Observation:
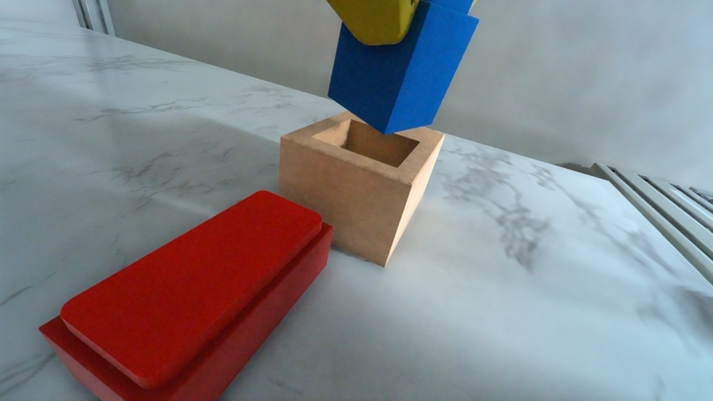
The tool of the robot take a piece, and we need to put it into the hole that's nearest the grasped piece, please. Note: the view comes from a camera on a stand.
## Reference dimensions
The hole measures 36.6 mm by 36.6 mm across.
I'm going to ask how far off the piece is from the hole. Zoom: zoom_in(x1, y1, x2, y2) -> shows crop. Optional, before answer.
zoom_in(260, 0, 510, 250)
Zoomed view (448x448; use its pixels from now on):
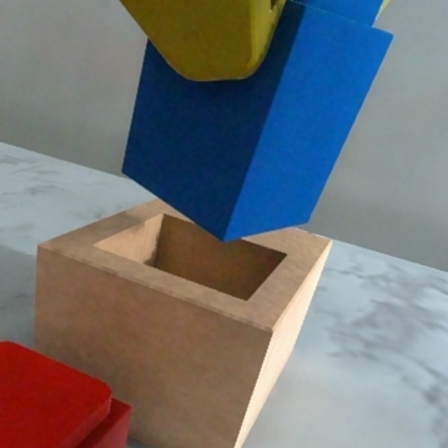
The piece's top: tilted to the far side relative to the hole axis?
no
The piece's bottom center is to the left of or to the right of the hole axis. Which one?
right
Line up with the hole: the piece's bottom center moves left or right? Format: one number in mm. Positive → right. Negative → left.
-2
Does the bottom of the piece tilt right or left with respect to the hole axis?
left
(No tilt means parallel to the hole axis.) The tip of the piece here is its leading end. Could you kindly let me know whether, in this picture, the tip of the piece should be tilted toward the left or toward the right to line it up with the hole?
The tip should be tilted toward the right.
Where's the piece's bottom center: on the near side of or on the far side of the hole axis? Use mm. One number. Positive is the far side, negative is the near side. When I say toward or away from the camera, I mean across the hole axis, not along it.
0
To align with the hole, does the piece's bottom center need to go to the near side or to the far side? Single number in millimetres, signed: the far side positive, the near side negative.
0
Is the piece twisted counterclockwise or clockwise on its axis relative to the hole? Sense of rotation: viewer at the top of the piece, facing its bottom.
clockwise
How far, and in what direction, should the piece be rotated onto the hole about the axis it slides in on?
20 degrees counterclockwise
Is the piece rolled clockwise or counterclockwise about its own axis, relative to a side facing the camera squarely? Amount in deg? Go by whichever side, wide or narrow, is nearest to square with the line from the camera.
clockwise, 36°
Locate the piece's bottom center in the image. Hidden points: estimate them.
[216, 198]
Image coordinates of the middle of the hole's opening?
[198, 250]
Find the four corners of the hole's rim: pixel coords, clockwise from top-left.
[91, 245], [162, 213], [288, 254], [246, 301]
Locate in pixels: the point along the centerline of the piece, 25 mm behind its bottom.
[256, 77]
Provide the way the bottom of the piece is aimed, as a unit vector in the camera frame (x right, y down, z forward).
[-0.26, 0.75, 0.61]
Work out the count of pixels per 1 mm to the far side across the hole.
1.4
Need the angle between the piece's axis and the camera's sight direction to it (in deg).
71°
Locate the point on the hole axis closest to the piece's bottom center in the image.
[209, 197]
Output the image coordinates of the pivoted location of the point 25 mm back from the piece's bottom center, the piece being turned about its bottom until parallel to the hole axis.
[245, 73]
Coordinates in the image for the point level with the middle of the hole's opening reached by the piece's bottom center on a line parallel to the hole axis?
[204, 250]
